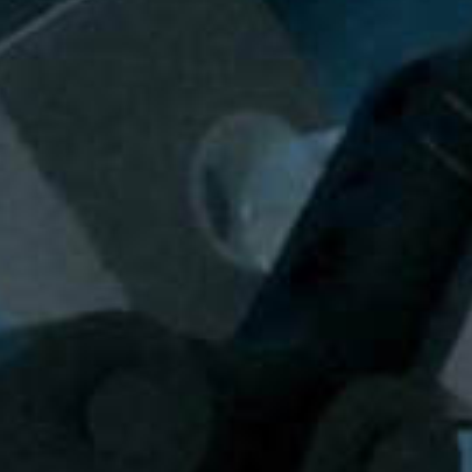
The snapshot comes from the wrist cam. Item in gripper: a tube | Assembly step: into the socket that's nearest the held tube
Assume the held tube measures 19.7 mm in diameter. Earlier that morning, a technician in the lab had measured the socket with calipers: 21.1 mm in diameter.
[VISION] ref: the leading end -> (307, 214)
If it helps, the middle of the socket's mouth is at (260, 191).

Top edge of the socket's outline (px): (243, 119)
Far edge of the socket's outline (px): (316, 179)
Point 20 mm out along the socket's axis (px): (348, 169)
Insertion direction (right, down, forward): [-0.60, 0.09, 0.80]
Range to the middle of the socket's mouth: 18.5 cm
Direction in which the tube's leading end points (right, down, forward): [-0.46, 0.01, 0.89]
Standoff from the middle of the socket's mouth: 0.018 m
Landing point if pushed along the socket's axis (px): (228, 231)

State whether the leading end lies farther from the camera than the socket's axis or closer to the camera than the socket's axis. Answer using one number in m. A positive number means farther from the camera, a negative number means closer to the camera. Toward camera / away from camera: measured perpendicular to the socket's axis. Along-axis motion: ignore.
-0.007

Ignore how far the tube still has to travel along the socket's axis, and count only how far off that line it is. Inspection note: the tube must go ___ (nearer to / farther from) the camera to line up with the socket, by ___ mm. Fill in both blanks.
Farther from, 7 mm

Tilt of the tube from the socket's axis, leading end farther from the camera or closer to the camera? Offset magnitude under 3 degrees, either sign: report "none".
Farther

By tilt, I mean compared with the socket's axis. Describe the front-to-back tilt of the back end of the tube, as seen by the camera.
Leaning toward the camera

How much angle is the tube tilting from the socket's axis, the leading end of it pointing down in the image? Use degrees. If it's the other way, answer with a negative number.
-2
